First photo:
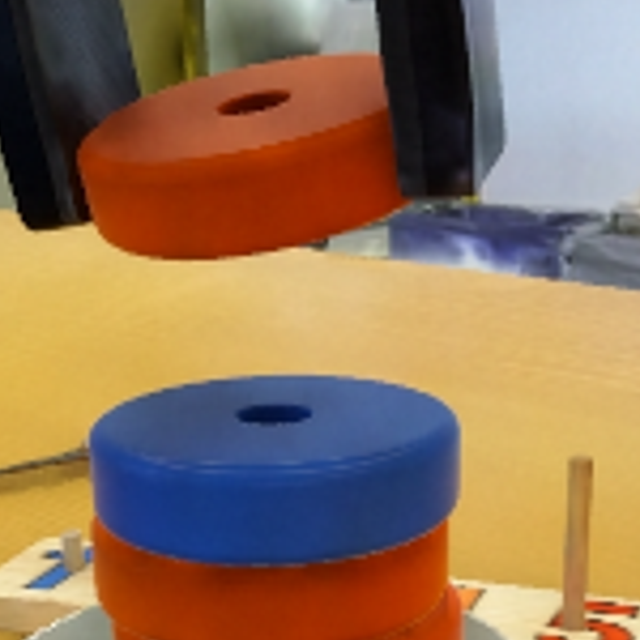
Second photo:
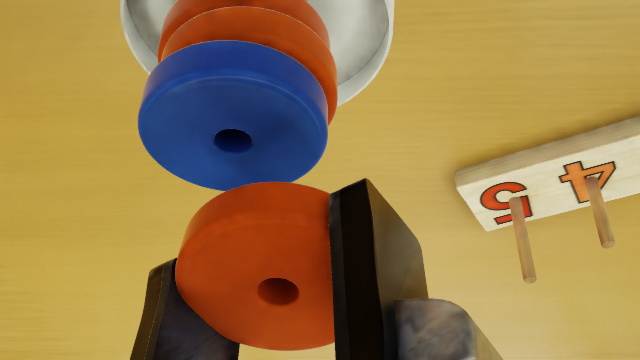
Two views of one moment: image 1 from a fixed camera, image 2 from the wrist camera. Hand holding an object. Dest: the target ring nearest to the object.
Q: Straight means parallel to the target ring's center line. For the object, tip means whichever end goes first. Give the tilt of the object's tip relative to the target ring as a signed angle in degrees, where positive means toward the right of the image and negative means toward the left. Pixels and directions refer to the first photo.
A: +9°
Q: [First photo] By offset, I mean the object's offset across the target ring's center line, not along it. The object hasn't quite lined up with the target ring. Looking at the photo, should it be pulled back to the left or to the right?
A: It should be pulled back to the left.
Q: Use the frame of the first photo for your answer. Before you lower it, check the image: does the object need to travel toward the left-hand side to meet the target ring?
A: Yes
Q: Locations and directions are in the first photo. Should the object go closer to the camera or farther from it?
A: Closer
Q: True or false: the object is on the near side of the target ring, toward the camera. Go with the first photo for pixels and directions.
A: False
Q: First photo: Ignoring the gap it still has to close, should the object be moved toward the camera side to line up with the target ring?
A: Yes
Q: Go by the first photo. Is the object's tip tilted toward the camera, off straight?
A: No.
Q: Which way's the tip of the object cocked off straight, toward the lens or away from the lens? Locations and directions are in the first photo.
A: Away
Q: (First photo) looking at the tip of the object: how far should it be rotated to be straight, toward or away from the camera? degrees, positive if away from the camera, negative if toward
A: -11°
